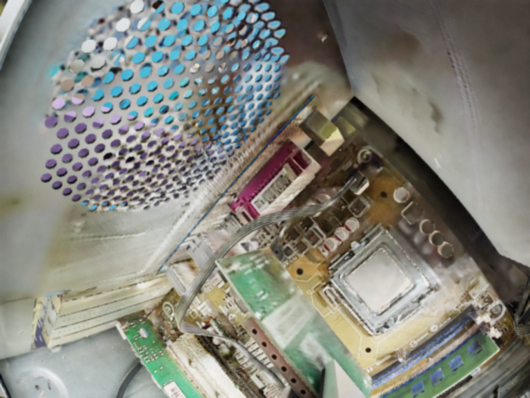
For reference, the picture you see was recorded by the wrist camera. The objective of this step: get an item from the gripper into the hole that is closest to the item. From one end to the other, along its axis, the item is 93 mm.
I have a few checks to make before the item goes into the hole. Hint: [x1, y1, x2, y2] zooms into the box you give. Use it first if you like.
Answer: [60, 78, 380, 398]
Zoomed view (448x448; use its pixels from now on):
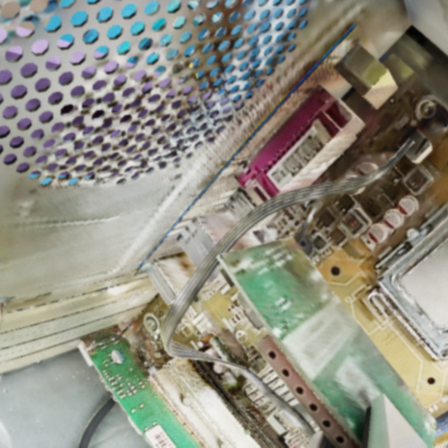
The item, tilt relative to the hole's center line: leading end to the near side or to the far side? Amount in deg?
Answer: 0.5° to the far side
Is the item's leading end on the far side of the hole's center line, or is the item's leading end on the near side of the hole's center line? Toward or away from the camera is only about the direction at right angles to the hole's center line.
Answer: far side
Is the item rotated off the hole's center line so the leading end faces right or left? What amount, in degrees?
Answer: 3.2° right
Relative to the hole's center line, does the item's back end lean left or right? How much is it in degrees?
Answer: 3.2° left
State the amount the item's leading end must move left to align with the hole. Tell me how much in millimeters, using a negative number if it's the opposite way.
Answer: 15.8
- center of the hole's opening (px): (107, 122)
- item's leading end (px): (252, 251)
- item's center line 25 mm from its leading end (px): (297, 314)
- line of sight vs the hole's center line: 50.3°
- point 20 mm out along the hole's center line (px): (131, 164)
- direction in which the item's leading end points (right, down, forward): [-0.58, -0.75, 0.32]
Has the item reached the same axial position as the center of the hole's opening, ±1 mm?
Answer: no
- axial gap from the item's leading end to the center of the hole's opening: 62.6 mm
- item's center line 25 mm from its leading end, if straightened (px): (301, 311)
